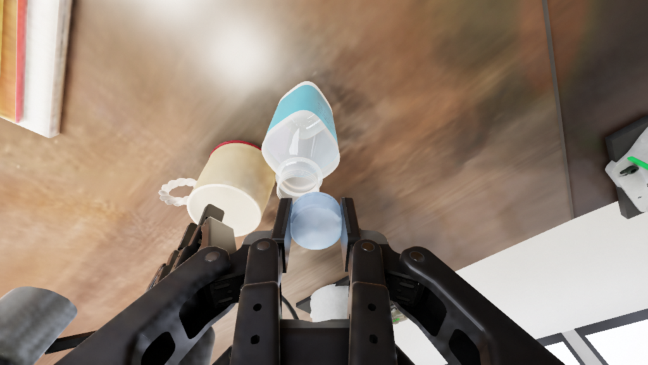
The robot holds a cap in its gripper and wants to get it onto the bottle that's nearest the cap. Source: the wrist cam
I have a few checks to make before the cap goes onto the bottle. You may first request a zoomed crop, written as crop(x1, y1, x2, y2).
crop(240, 130, 390, 280)
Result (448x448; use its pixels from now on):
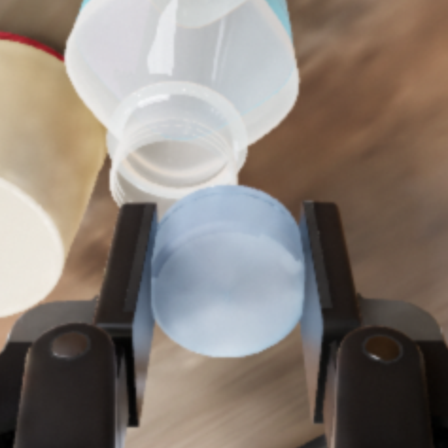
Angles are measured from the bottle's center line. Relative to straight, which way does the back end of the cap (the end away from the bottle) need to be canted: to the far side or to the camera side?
Far side
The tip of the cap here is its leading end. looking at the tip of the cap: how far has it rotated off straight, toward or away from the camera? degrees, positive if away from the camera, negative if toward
+12°
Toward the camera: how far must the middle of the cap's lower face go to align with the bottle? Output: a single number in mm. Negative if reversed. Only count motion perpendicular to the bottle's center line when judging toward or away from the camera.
7
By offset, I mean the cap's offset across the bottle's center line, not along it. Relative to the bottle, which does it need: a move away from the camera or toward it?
toward
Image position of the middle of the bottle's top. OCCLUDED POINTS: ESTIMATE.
[173, 187]
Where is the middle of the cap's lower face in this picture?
[227, 251]
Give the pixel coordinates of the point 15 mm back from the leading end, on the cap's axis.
[227, 293]
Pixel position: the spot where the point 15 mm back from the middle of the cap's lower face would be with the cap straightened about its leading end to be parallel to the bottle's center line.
[227, 306]
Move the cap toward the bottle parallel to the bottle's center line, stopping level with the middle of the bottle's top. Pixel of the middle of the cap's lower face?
[227, 215]
